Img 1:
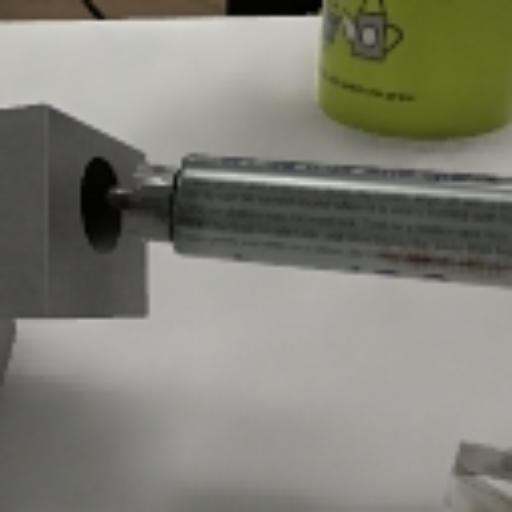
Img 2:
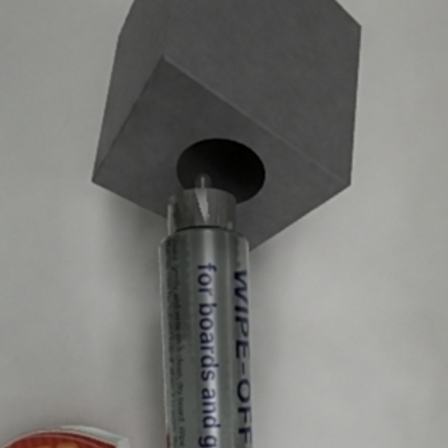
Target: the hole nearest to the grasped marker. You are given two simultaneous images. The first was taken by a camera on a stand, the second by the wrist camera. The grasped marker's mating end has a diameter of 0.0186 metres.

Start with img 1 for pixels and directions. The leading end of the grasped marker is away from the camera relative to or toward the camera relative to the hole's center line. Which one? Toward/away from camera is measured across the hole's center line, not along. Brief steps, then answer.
Img 1: leading end at (106, 196), hole at (102, 206)
Img 2: leading end at (201, 174), hole at (220, 175)
Let g be the gap along the axis, d the offset away from img 1's camera, and s the offset downward in img 1
s ≈ -1.7 mm
In img 1 it looks 0.8 mm out along the axis: 0.91 g + 0.42 d = 0.8
In img 2 it looks -3.9 mm across the axis (right is positive): 0.94 d - 0.35 s = -3.9
Solving: g = 3.1 mm, d = -4.8 mm
Final answer: Toward
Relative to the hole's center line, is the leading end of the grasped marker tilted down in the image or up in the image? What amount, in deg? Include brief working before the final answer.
Leading end at (106, 196)
50 mm back along its center line: (392, 221)
If it were straight, that would be at (398, 173)
The difference has a component of 49.0 px down in the image
At about 6.14 px/mm, that's 49.0 / 6.14 = 8.0 mm
Its rear end leans asin(8.0 / 50) = 9° that way, so its leading end points up in the image
Final answer: Up, 9°
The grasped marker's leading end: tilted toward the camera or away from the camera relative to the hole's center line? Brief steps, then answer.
If it were straight, the grasped marker would be seen about 65° from end-on
It's seen about 79° from end-on
Its rear end leans 79 - 65 = 14° away from the camera, so its leading end points toward the camera
Final answer: Toward
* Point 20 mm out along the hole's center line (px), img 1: (202, 198)
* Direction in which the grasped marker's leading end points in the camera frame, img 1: [-0.97, -0.10, 0.22]
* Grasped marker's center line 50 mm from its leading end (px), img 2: (209, 416)
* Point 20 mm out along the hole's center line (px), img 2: (209, 260)
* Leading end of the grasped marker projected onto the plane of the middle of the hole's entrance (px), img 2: (203, 161)
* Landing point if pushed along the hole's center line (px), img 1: (91, 198)
